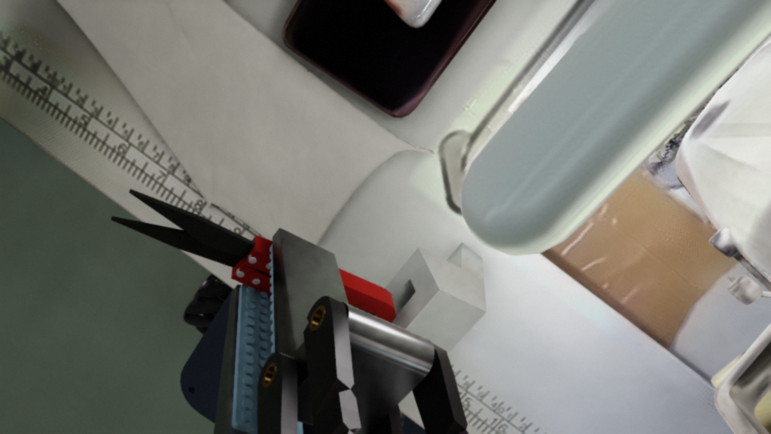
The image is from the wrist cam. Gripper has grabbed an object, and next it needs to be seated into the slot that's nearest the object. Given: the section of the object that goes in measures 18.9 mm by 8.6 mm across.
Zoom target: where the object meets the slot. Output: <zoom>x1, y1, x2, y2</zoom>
<zoom>310, 260, 440, 390</zoom>
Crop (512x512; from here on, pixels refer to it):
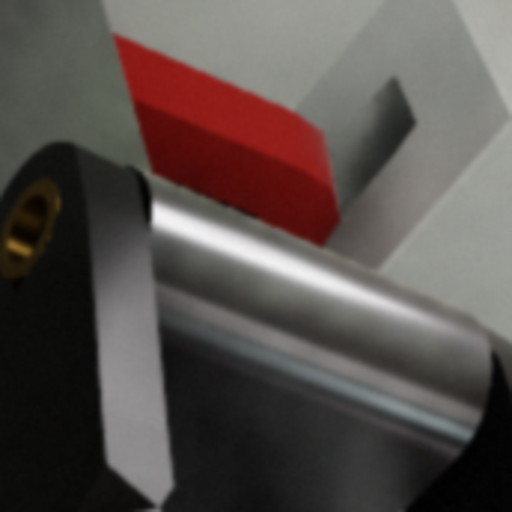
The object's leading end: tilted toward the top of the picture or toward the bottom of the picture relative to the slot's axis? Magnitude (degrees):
1 degree up
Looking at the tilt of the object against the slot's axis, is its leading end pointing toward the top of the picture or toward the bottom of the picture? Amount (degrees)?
1 degree up
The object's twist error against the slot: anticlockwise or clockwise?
The twist error is clockwise.
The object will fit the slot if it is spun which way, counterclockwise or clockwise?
counterclockwise
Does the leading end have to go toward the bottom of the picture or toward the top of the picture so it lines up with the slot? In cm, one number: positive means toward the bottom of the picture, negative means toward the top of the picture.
-0.69
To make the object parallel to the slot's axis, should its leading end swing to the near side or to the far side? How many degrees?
2 degrees to the near side
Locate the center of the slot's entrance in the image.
(349, 164)
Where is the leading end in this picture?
(312, 221)
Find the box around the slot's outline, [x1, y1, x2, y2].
[284, 70, 418, 259]
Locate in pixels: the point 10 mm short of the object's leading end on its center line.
(237, 190)
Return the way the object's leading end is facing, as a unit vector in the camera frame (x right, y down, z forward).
[0.77, 0.40, 0.50]
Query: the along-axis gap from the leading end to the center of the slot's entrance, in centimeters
0.13
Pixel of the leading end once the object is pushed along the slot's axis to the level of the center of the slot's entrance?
(322, 225)
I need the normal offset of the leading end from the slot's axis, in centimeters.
0.69
